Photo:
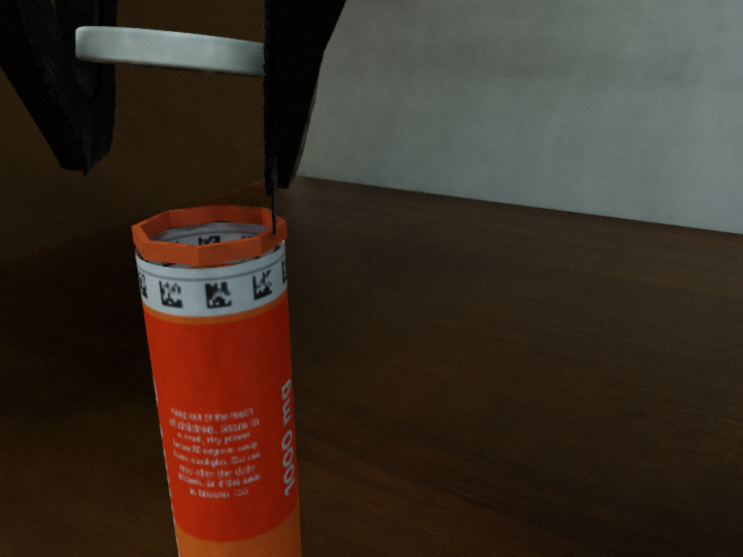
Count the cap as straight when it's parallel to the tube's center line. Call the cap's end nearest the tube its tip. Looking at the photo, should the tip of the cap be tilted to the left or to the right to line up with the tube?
To the right.
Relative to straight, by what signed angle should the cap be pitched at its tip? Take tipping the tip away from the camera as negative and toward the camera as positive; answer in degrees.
-5°
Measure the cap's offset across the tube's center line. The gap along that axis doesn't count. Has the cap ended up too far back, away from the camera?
No
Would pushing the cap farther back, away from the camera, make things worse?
No
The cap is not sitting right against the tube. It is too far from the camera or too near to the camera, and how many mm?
Too near to the camera, by 1 mm.
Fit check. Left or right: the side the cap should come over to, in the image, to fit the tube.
Right
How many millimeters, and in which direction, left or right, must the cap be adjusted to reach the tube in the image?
2 mm, right
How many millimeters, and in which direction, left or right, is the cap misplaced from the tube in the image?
2 mm, left
